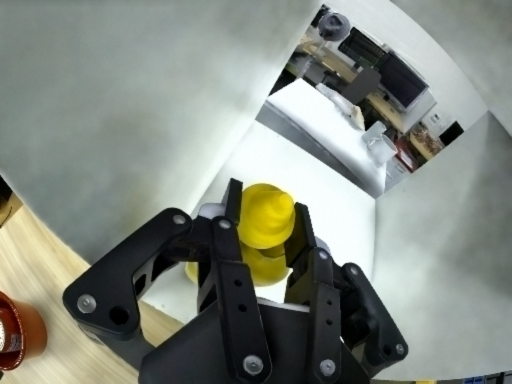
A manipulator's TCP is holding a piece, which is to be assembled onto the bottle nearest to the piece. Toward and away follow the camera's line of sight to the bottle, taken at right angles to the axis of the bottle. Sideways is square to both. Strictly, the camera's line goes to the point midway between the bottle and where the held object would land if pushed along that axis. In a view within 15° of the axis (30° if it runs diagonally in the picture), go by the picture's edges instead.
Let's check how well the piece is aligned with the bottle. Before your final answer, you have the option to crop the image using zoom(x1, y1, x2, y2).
zoom(170, 160, 320, 310)
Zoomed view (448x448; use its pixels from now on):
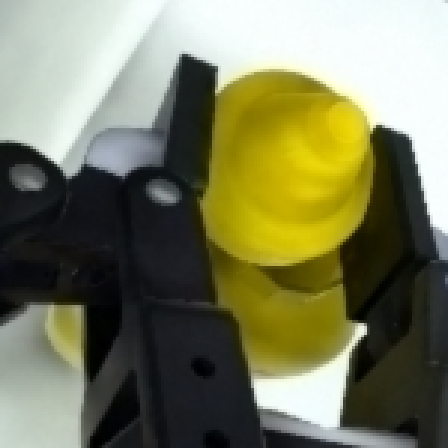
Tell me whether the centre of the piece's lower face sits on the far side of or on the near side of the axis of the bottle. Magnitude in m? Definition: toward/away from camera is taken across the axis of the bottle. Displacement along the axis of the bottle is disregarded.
near side, 0.0057 m
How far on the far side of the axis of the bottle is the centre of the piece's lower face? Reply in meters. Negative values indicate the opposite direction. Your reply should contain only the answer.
-0.0057
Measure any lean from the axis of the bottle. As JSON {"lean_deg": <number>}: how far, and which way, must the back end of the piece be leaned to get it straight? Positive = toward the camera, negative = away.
{"lean_deg": -8.9}
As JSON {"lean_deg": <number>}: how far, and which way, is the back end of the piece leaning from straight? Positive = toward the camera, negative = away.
{"lean_deg": 8.9}
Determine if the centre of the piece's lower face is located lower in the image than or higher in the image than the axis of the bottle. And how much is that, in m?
higher, 0.0130 m
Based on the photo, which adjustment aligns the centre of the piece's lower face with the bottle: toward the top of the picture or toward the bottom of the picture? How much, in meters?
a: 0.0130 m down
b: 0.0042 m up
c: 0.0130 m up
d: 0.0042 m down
a
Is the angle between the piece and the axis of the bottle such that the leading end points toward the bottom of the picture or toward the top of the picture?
up
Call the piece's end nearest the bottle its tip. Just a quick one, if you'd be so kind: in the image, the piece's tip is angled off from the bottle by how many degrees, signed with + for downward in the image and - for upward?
-5.5°
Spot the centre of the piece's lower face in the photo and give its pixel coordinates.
(269,174)
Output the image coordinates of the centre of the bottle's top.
(302,224)
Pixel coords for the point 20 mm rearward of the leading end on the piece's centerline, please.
(309,147)
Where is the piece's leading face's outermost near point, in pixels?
(200,229)
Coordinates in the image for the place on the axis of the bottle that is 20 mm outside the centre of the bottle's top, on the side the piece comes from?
(346,191)
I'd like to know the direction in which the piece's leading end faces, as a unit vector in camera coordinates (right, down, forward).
[-0.34, 0.34, 0.88]
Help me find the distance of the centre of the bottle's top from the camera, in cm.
15.4 cm
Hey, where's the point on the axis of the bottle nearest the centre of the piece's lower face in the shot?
(327,206)
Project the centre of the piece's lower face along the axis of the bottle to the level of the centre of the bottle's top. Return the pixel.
(248,195)
